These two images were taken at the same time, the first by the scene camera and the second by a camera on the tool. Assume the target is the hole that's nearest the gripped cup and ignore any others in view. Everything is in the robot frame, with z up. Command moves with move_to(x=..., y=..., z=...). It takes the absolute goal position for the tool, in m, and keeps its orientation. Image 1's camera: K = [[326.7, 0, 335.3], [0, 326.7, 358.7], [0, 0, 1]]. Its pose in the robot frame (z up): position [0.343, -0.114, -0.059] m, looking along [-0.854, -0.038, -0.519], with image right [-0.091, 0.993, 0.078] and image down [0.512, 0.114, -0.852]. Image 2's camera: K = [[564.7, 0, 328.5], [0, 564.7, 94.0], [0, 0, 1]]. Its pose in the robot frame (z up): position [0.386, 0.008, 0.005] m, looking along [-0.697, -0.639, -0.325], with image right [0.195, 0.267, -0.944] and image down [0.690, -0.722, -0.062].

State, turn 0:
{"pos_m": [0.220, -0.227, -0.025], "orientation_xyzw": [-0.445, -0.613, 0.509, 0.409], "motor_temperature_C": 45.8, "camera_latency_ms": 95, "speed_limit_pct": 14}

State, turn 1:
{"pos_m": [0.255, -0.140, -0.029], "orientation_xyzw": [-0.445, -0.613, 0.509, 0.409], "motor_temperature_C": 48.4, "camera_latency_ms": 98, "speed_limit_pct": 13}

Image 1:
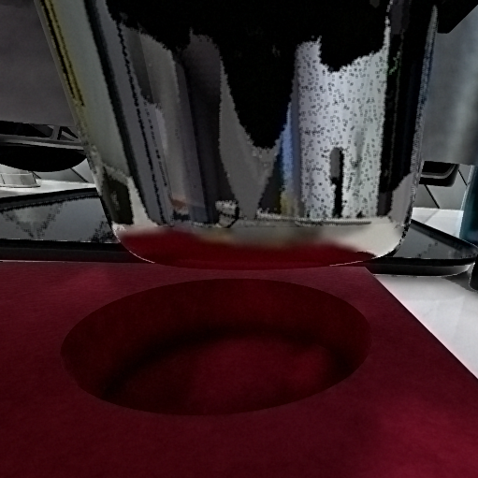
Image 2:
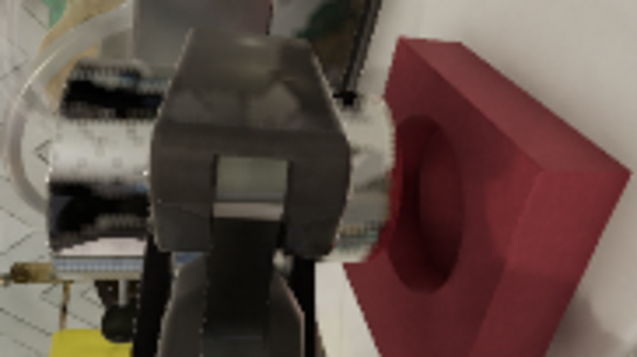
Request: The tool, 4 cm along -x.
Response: move_to(x=0.215, y=-0.140, z=-0.029)
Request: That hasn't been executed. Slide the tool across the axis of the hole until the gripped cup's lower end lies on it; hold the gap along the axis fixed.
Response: move_to(x=0.260, y=-0.148, z=-0.029)
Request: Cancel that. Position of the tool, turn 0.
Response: [0.220, -0.227, -0.025]
